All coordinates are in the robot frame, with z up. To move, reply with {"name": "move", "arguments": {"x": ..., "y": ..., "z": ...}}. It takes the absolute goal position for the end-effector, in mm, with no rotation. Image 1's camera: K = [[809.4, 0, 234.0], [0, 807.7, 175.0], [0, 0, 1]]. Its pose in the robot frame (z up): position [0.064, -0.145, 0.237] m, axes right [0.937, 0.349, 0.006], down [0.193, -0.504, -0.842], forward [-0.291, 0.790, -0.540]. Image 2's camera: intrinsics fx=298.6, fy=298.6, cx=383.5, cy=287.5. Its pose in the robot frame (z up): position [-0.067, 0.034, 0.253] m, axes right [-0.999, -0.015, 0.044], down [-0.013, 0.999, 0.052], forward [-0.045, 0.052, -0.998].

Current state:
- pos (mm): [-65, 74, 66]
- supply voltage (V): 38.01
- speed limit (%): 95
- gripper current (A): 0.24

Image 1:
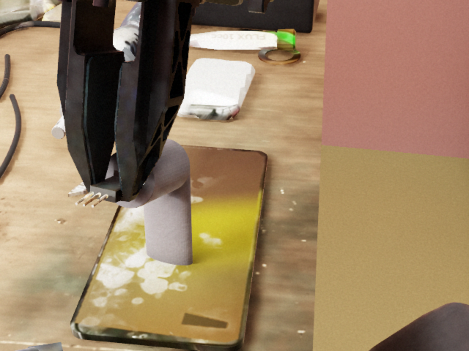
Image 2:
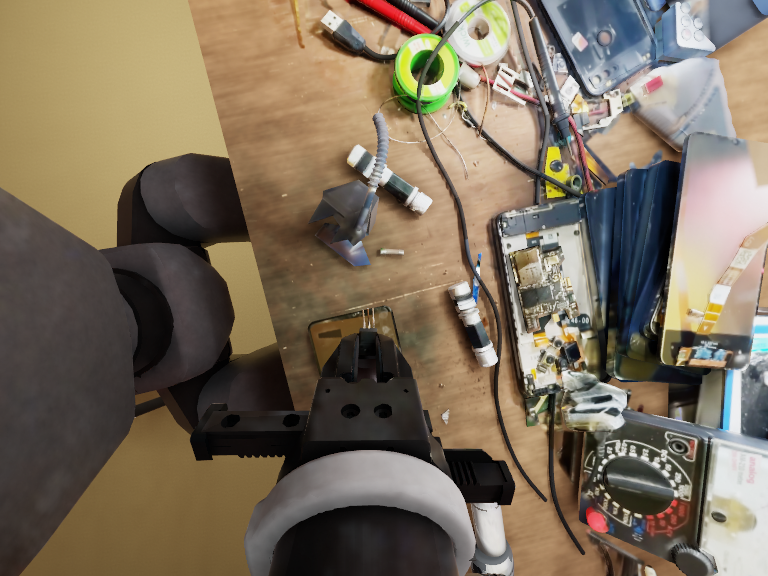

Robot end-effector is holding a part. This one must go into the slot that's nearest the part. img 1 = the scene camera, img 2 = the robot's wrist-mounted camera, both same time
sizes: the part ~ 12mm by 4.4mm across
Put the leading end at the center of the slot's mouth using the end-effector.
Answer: {"name": "move", "arguments": {"x": -65, "y": 76, "z": 67}}

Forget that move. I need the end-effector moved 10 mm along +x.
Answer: {"name": "move", "arguments": {"x": -55, "y": 74, "z": 66}}
